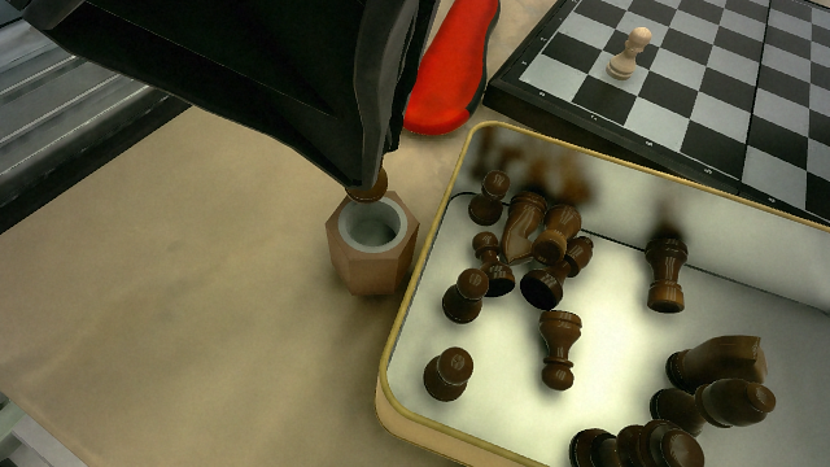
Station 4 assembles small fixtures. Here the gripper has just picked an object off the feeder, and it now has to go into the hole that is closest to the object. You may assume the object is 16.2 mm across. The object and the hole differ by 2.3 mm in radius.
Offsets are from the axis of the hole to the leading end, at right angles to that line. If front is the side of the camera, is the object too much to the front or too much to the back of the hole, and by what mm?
Too much to the back, 12.1 mm.
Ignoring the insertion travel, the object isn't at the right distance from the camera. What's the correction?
Bring it closer to the camera.
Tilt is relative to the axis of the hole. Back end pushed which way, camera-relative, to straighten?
Away from the camera.
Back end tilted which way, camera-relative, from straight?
Toward the camera.
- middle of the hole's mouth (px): [373, 222]
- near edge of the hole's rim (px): [373, 246]
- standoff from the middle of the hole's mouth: 6.2 mm
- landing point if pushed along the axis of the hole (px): [366, 196]
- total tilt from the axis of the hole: 12 degrees
